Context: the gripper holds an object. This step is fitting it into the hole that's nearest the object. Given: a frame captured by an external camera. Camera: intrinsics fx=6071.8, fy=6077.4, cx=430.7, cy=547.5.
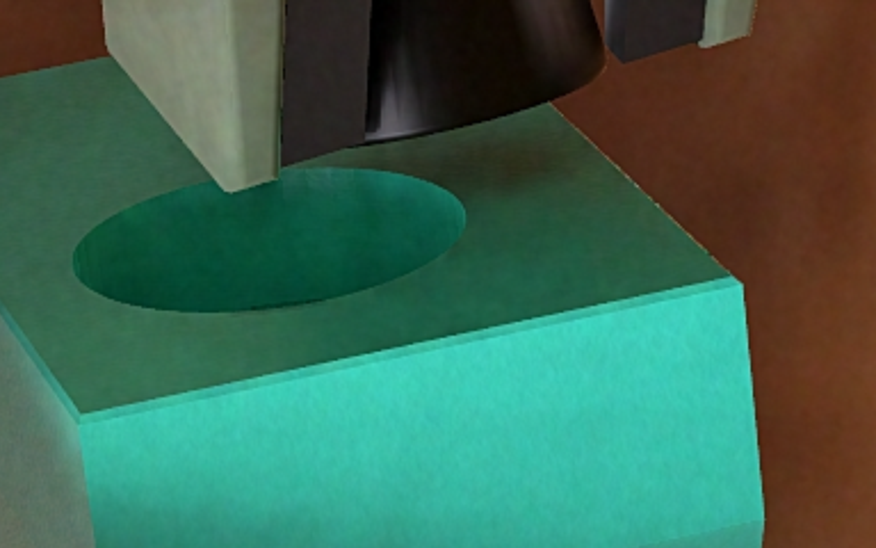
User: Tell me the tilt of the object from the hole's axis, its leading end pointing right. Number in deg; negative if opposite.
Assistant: 6
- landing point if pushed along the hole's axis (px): (446, 185)
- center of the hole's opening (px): (268, 238)
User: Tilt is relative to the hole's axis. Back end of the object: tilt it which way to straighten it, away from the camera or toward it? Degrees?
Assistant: Toward the camera, 10°
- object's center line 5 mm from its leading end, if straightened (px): (430, 45)
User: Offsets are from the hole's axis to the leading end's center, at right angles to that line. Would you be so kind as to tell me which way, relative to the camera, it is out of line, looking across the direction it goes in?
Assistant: Away from the camera
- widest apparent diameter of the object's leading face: 353 px
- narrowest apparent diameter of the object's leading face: 58 px
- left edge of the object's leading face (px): (263, 142)
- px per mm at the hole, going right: 12.4
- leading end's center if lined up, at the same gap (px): (258, 155)
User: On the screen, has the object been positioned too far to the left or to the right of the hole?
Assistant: It has been positioned too far to the right.
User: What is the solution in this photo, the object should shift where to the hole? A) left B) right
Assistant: A
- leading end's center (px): (436, 103)
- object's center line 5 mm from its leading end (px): (423, 44)
